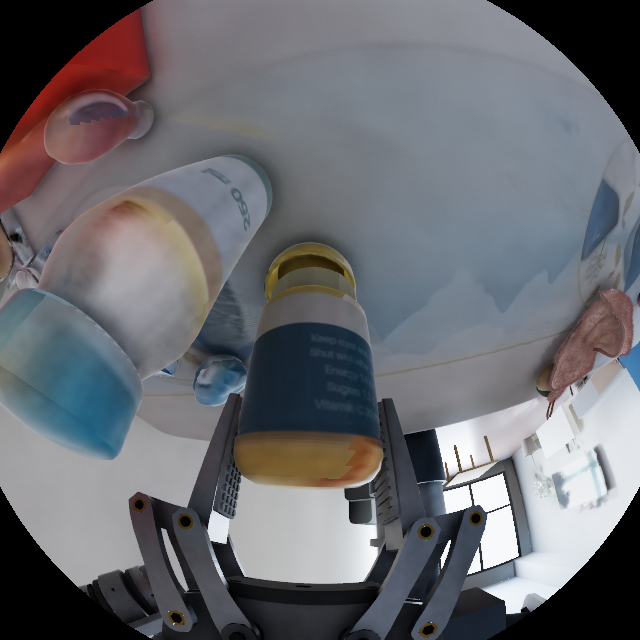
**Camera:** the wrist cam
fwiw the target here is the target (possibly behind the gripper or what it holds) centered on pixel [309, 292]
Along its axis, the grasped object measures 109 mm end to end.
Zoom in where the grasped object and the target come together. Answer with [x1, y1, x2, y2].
[120, 140, 490, 510]
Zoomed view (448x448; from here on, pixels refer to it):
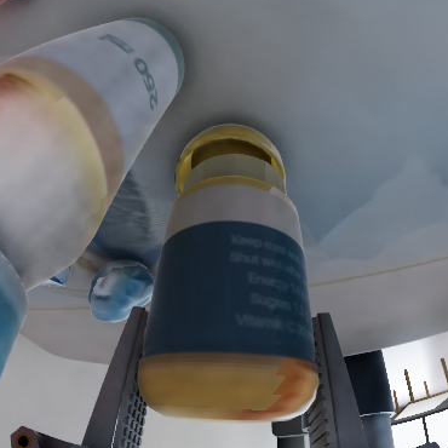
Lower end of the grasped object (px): (234, 193)
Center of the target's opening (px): (229, 184)
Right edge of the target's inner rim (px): (280, 188)
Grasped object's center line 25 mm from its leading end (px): (233, 231)
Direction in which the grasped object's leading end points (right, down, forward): [0.02, -0.75, 0.66]
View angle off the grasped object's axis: 44°
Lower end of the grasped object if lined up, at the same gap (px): (228, 193)
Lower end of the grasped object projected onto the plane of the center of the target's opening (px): (235, 185)

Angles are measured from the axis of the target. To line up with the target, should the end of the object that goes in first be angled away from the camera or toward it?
away

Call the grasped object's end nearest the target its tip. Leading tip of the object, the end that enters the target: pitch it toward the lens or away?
Away

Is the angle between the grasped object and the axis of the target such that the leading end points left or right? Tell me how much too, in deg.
1° left
